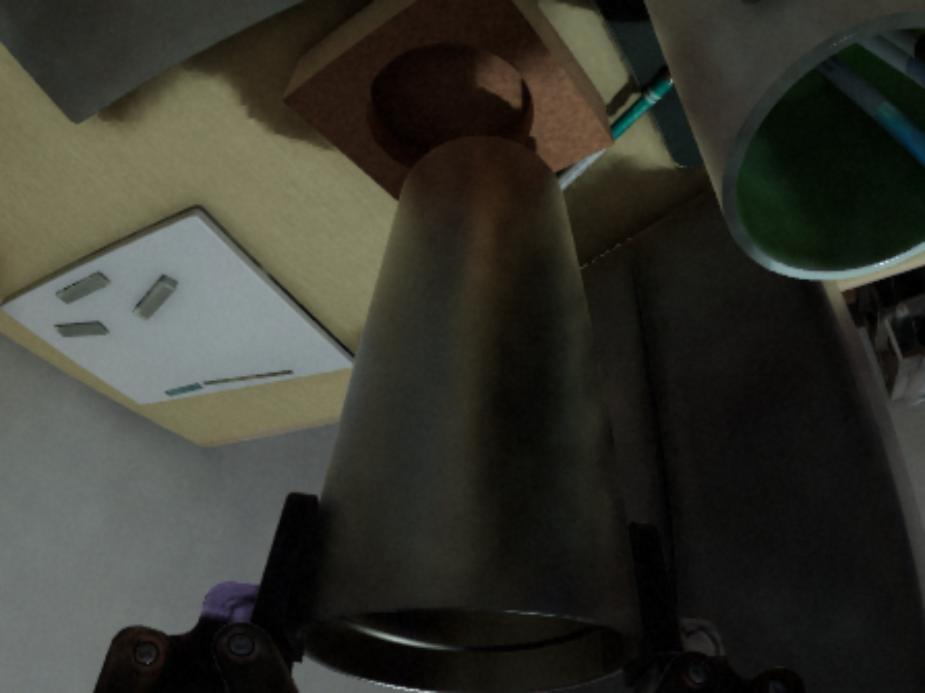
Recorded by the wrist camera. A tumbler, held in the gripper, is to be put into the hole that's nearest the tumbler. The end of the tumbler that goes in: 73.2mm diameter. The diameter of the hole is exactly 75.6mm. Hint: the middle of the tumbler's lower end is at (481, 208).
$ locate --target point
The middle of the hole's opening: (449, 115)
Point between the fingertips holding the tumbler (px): (474, 501)
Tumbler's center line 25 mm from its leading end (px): (481, 240)
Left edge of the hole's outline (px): (365, 114)
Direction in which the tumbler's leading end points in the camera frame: [0.05, -0.65, 0.76]
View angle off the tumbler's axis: 32 deg
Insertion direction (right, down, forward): [0.03, -0.81, 0.59]
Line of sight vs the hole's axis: 36 deg
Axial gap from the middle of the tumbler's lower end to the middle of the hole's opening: 30.8 mm
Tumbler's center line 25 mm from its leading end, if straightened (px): (481, 250)
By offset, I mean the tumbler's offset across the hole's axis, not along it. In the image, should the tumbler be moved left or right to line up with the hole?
Left
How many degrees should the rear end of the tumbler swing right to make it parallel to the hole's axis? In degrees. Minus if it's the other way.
1
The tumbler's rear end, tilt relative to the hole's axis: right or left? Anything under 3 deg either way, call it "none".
none
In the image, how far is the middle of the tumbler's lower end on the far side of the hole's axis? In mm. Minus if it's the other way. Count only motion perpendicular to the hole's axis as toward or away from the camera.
27.6
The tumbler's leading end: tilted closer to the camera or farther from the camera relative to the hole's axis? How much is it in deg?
13 deg farther
